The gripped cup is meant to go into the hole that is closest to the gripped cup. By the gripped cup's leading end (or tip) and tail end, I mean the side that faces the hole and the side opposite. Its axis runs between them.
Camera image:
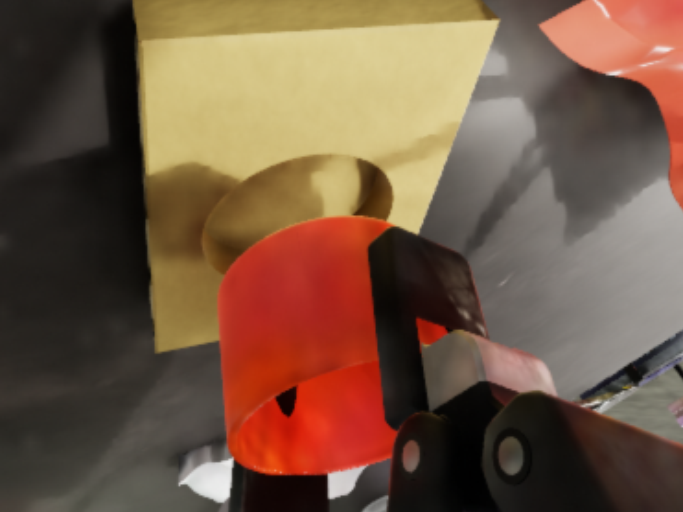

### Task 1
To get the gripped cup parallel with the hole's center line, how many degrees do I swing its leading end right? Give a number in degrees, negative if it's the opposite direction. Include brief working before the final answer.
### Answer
Leading end at [319, 276]
30 mm back along its center line: [351, 401]
If it were straight, that would be at [362, 399]
The difference has a component of 10.6 px left
At about 4.81 px/mm, that's 10.6 / 4.81 = 2.2 mm
Its tail end leans asin(2.2 / 30) = 4° that way, so its leading end points right
Final answer: -4

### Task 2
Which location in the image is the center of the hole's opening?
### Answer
[300, 224]

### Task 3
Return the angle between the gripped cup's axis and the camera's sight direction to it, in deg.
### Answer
58°

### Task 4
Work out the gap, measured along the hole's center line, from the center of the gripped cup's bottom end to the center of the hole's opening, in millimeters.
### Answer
16.2 mm

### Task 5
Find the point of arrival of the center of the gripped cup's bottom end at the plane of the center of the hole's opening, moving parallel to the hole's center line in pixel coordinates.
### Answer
[301, 224]
